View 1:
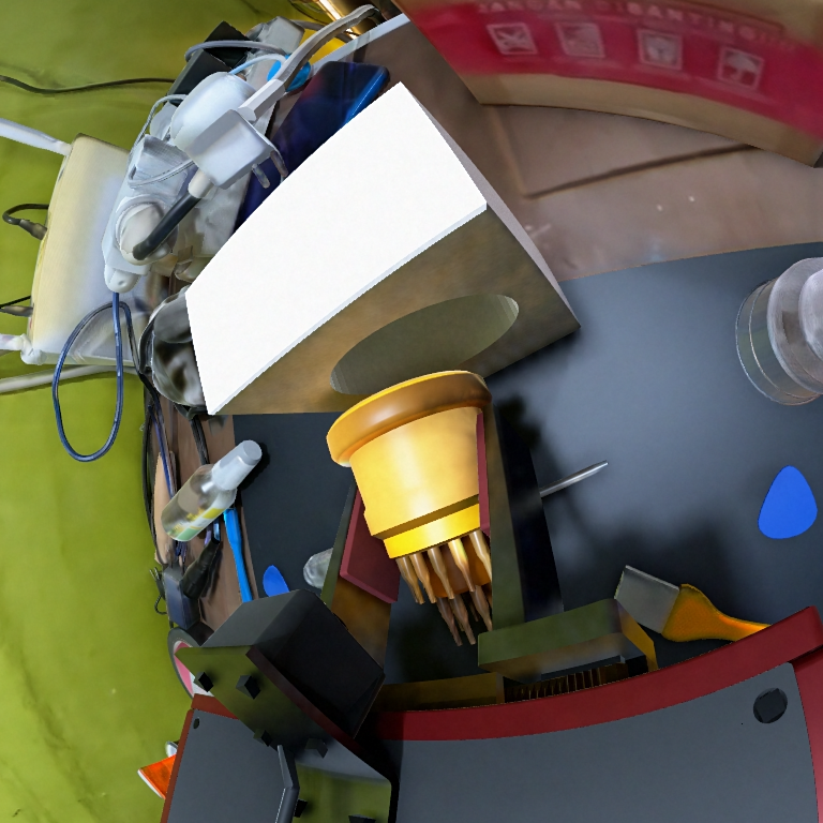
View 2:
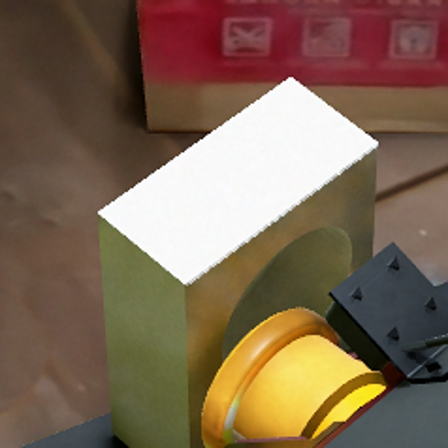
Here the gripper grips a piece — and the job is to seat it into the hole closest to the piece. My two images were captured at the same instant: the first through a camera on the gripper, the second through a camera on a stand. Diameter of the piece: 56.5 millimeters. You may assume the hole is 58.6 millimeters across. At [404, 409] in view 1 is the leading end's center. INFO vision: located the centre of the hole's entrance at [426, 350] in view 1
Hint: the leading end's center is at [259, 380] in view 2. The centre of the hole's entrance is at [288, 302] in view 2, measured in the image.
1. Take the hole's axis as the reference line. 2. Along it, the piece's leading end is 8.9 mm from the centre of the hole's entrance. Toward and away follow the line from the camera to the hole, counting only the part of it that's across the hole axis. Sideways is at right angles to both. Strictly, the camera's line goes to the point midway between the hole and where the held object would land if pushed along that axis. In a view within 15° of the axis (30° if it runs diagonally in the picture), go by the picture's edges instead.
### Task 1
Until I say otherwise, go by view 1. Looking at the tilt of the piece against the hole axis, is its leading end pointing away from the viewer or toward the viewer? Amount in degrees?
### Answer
Away, 4 degrees
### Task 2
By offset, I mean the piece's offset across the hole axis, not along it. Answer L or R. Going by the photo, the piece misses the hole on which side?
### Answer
L
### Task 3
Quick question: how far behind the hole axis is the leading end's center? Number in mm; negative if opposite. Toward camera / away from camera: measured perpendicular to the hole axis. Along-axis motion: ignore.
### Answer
21.7
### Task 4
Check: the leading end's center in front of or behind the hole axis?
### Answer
Behind
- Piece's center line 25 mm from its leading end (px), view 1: [432, 478]
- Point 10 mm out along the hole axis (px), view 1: [439, 381]
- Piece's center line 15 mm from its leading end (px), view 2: [292, 404]
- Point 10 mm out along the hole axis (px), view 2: [309, 319]
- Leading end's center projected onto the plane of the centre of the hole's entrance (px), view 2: [240, 364]
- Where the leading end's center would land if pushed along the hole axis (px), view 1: [395, 385]
